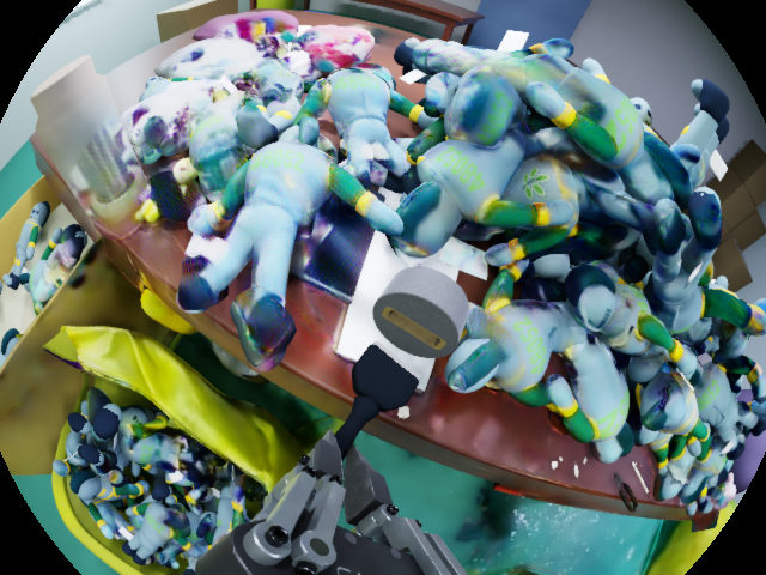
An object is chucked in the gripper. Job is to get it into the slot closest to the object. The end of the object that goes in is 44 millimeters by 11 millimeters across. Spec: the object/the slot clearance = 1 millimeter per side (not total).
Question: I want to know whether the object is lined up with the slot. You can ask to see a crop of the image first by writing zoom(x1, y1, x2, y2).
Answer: zoom(310, 280, 530, 500)
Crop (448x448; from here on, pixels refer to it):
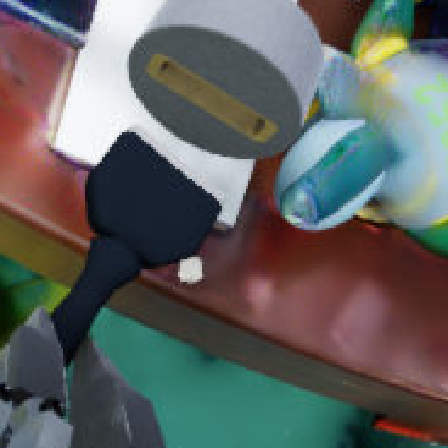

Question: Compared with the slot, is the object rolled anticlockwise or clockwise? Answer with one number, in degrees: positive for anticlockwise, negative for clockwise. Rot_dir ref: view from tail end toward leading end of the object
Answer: -8.1

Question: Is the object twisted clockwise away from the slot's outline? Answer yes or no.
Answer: Yes

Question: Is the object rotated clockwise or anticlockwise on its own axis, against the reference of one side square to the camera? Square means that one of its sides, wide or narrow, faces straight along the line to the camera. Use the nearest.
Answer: Clockwise

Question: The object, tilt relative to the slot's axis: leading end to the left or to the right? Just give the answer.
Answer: Right

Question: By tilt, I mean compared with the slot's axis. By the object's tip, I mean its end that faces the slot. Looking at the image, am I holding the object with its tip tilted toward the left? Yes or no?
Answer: No

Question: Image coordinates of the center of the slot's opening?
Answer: (210, 99)

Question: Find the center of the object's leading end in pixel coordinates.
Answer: (176, 163)

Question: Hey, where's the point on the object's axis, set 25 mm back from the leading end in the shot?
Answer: (140, 217)

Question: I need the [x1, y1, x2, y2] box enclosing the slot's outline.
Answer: [154, 58, 268, 137]

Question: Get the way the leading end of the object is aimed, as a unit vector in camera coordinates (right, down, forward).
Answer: [0.50, -0.59, 0.64]

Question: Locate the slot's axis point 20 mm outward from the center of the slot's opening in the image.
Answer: (190, 138)

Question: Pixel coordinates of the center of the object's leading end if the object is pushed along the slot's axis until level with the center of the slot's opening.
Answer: (210, 99)
